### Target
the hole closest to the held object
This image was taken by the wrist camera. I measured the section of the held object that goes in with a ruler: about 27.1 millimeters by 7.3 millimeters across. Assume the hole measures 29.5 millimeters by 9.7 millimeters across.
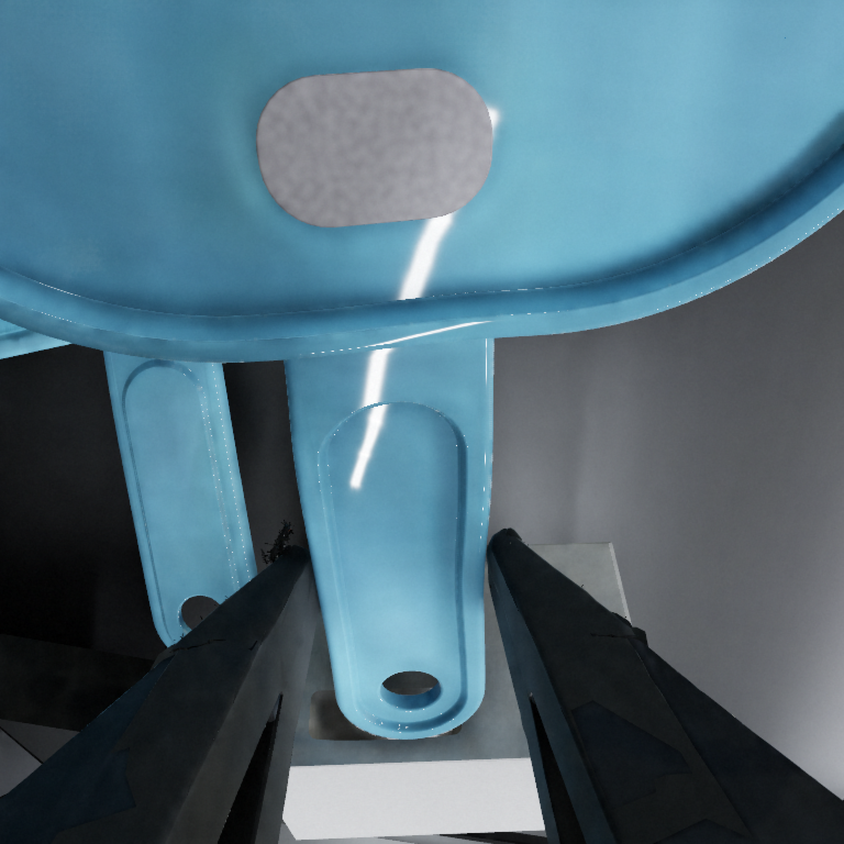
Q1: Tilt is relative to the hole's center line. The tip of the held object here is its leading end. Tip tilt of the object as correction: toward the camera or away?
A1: As correction, the tip should be tilted 13.6° away from the camera.
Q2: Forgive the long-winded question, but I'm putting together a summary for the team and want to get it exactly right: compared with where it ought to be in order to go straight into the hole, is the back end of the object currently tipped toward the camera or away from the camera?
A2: Away
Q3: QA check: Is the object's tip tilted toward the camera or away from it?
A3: The tip is tilted 13.6° toward the camera.
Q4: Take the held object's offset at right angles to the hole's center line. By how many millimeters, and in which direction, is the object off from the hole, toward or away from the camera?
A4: 3 mm toward the camera
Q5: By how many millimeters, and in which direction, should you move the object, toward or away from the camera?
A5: 3 mm away from the camera
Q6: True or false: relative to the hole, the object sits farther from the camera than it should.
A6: False
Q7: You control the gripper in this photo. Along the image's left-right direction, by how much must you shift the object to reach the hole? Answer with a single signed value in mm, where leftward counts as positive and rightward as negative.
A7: +5 mm
